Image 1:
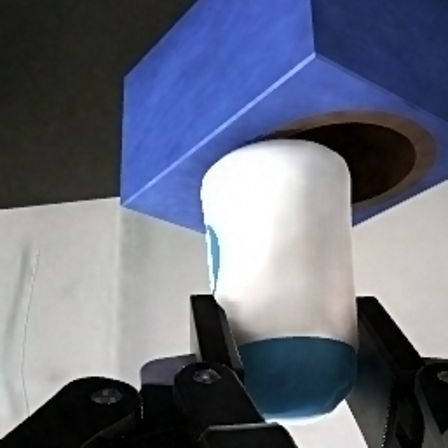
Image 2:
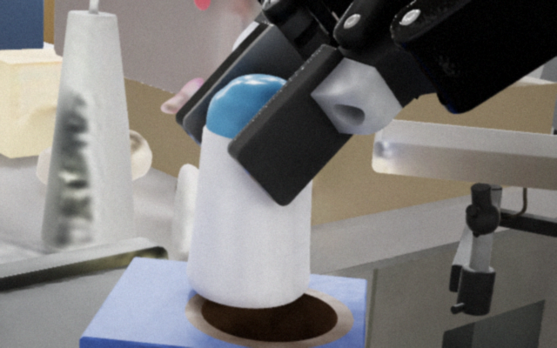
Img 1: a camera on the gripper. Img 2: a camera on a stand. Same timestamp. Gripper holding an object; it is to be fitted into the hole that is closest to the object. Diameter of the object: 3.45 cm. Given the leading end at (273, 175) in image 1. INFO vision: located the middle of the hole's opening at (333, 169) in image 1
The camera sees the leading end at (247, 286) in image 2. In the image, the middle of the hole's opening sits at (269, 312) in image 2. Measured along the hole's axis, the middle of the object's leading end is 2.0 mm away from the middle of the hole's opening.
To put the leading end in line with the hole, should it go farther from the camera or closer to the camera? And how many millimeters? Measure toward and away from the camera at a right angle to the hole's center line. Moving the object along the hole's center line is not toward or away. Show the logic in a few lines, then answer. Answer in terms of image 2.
Image 2: leading end at (247, 286), hole at (269, 312)
Image 1: leading end at (273, 175), hole at (333, 169)
Let g be the gap along the axis, d the offset away from image 2's camera, and s the offset to the right in image 2
s ≈ -6.5 mm
In image 2 it looks 6.9 mm out along the axis: 0.92 g + 0.39 d = 6.9
In image 1 it looks -0.6 mm out along the axis: 0.85 g - 0.37 d - 0.37 s = -0.6
Solving: g = 2.1 mm, d = 12.8 mm
Answer: closer, 12.8 mm
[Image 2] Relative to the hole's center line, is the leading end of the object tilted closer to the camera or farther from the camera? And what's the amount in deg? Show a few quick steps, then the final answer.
If it were straight, the object would be seen about 68° from end-on
It's seen about 67° from end-on
Its back end leans 68 - 67 = 1° closer to the camera, so its leading end points farther from the camera
Answer: farther, 1°
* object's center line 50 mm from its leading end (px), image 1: (289, 376)
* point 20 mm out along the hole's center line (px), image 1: (339, 244)
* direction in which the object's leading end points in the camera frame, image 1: [0.01, -0.94, 0.35]
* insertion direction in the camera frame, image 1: [0.04, -0.93, 0.35]
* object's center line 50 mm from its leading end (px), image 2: (259, 113)
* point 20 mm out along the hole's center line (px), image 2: (274, 242)
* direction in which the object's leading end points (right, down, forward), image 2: [-0.08, 0.95, 0.29]
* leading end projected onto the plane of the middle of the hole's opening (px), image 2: (247, 293)
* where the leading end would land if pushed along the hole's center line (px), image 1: (272, 168)
